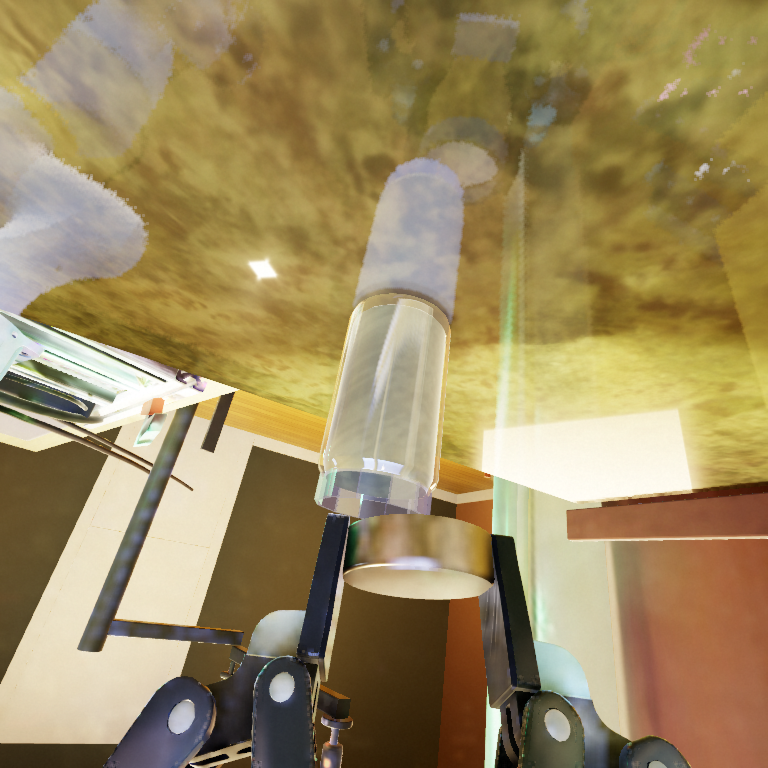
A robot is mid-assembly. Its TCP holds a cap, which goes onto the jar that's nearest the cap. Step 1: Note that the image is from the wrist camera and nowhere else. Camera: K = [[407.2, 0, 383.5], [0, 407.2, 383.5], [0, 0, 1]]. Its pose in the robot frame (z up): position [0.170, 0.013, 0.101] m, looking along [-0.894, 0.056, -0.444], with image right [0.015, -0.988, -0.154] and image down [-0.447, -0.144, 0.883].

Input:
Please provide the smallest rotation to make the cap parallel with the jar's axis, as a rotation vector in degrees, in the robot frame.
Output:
[-4, -11, 0]
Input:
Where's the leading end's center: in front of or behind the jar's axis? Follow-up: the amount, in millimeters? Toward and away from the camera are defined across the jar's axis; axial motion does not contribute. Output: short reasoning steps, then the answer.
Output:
Leading end at [417, 539], jar at [371, 512]
Gap along the axis ≈ 7.1 mm
Pushed straight on, it lands at [419, 515]
Its miss has a component of 3.8 px toward the viewer
Scale that way ≈ 0.51 px/mm
Offset = 3.8 / 0.51 = 7.5 mm
So: 7.5 mm in front
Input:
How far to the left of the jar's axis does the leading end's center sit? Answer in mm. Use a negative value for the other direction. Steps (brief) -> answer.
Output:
Leading end at [417, 539], jar at [371, 512]
Gap along the axis ≈ 7.1 mm
Pushed straight on, it lands at [419, 515]
Its miss has a component of 48.5 px to the right
Scale that way ≈ 3.08 px/mm
Offset = 48.5 / 3.08 = 15.7 mm
So: -15.7
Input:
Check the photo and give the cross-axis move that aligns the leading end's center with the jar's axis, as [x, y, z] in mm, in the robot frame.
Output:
[-7.8, 15.6, 0.0]
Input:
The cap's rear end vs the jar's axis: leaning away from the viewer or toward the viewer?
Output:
Toward
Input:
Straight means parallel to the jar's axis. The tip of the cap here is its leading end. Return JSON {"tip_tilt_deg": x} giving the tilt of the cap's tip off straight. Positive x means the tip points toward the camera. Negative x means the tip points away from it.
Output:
{"tip_tilt_deg": -11}
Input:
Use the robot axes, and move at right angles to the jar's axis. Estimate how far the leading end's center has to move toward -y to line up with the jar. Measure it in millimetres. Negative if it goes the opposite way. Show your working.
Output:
Move to the right ≈ -15.8 mm, along [0.02, -1.00, 0.00]
Move away from the viewer ≈ 7.6 mm, along [-1.00, -0.02, 0.00]
y: -15.8 × -1.0 + 7.6 × -0.02 = 15.6 mm
So: -15.6
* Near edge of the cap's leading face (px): [423, 513]
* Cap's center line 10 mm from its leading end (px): [416, 574]
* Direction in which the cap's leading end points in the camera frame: [0.07, -0.79, 0.61]
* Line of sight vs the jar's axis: 81 degrees
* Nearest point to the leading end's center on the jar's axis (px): [367, 534]
